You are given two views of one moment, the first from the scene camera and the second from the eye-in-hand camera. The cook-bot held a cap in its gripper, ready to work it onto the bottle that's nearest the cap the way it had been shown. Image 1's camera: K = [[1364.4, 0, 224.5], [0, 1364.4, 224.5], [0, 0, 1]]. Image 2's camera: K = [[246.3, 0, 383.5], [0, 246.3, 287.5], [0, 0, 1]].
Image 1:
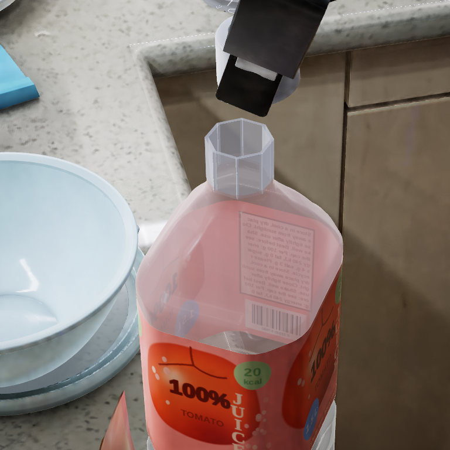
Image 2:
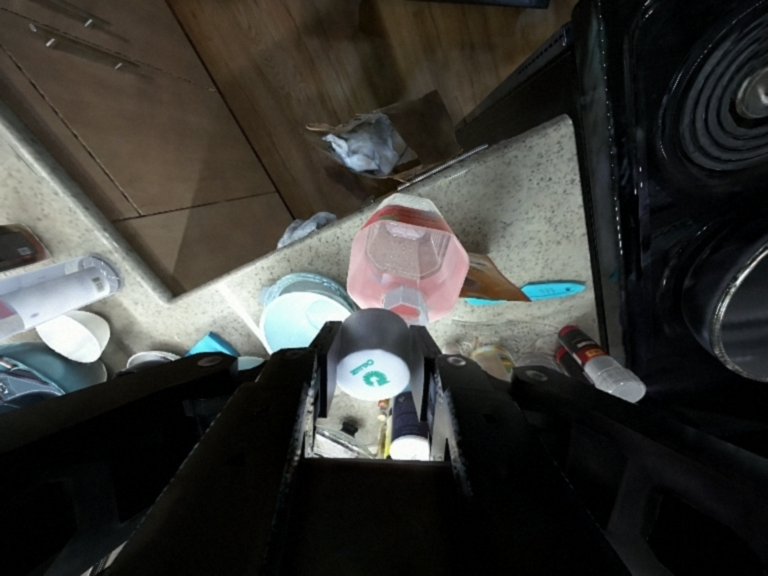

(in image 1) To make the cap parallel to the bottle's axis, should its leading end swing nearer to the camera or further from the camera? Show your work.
If it were straight, the cap would be seen about 56° from end-on
It's seen about 51° from end-on
Its back end leans 56 - 51 = 5° nearer to the camera, so its leading end points further from the camera
=> Nearer

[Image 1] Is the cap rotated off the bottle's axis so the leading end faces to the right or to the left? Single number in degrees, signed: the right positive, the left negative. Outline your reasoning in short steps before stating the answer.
Leading end at (258, 80)
10 mm back along its center line: (256, 60)
If it were straight, that would be at (258, 58)
The difference has a component of 2.3 px to the left
At about 2.58 px/mm, that's 2.3 / 2.58 = 0.9 mm
Its back end leans asin(0.9 / 10) = 5° that way, so its leading end points to the right
=> 5

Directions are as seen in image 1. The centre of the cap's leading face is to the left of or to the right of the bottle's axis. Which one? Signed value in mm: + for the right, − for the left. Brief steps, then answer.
Leading end at (258, 80), bottle at (239, 138)
Gap along the axis ≈ 19.4 mm
Pushed straight on, it lands at (259, 120)
Its miss has a component of 19.8 px to the right
Scale that way ≈ 2.51 px/mm
Offset = 19.8 / 2.51 = 7.9 mm
=> 7.9

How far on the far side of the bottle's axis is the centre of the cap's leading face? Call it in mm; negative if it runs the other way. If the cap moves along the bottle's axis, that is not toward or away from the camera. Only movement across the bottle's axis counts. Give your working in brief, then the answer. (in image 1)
Image 1: leading end at (258, 80), bottle at (239, 138)
Image 2: leading end at (374, 336), bottle at (403, 323)
Let g be the gap along the axis, d the offset away from image 1's camera, and s the offset to the right in image 1
s ≈ 7.9 mm
In image 1 it looks 22.6 mm out along the axis: 0.8 g + 0.6 d - 0.01 s = 22.6
In image 2 it looks -13.0 mm across the axis (right is positive): -0.98 d - 0.19 s = -13.0
Solving: g = 19.5 mm, d = 11.7 mm
=> 11.7

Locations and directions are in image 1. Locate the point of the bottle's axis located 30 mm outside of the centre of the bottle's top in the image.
(238, 74)

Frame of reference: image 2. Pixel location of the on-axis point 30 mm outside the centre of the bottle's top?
(401, 363)

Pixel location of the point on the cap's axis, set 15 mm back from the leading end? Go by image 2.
(373, 360)

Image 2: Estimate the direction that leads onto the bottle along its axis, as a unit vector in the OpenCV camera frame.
[0.09, -0.44, 0.90]

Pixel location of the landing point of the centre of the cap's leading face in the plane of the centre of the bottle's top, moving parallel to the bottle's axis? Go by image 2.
(379, 314)

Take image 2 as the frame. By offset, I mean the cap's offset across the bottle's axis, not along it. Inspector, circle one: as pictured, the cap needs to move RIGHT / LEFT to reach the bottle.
Right

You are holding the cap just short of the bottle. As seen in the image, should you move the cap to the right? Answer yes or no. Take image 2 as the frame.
Yes
